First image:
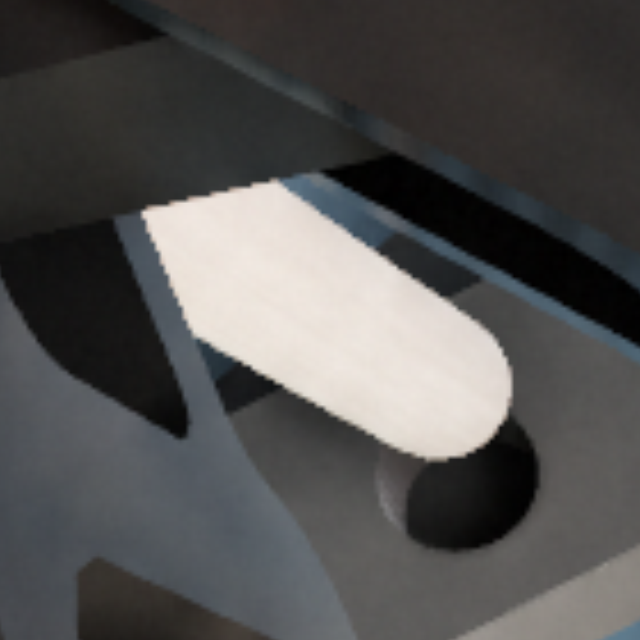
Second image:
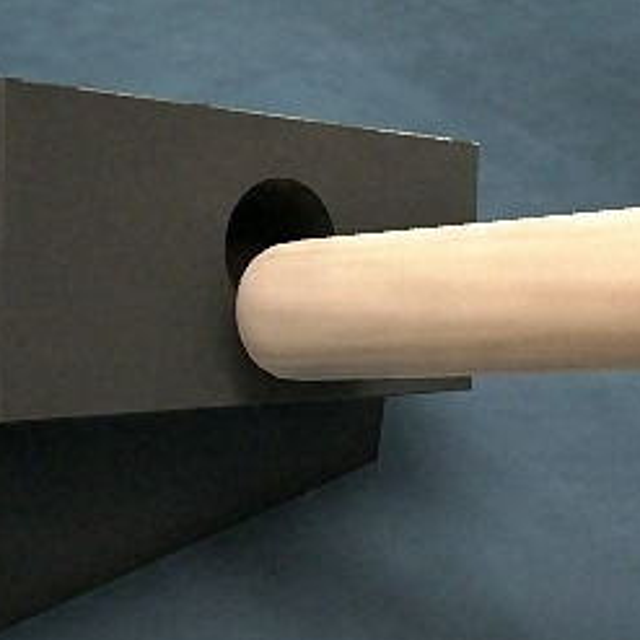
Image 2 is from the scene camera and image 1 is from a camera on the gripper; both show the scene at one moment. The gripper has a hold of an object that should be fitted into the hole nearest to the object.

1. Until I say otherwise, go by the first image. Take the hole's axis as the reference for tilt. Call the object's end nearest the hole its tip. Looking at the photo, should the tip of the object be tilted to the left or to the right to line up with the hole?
To the left.
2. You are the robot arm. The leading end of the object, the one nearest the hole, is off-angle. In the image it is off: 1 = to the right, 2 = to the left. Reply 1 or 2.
1
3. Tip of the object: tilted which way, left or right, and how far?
10° to the right
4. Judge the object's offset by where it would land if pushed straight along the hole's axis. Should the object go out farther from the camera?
No
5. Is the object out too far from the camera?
Yes
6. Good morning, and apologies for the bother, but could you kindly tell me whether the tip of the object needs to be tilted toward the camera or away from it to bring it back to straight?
Toward
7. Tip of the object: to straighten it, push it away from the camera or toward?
Toward
